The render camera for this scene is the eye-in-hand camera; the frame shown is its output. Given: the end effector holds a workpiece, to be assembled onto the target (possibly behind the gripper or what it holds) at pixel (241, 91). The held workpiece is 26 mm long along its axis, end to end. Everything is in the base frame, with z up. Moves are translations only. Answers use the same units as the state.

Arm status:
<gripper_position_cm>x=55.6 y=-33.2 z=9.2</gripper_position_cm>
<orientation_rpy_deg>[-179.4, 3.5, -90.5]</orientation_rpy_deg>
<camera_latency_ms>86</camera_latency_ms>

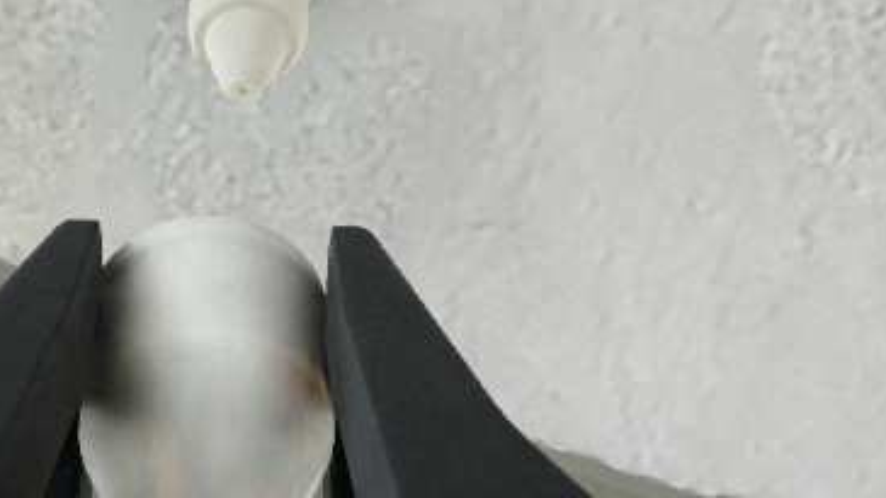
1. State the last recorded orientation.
[-179.4, 3.5, -90.5]
